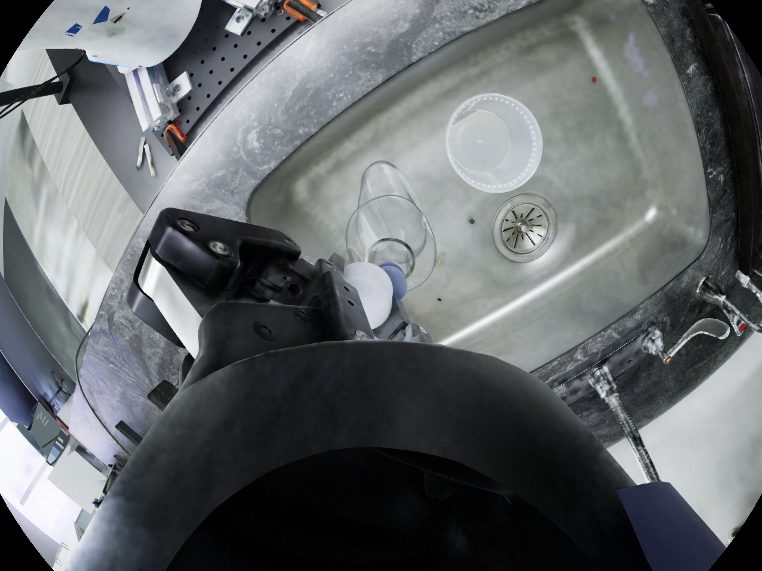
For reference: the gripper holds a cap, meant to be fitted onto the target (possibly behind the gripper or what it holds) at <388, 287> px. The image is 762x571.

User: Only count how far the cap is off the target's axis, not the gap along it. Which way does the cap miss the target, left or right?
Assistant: left

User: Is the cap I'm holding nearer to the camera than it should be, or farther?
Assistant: It's farther than it should be.

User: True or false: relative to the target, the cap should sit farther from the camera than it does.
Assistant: False

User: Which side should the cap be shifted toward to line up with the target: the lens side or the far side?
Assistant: the lens side
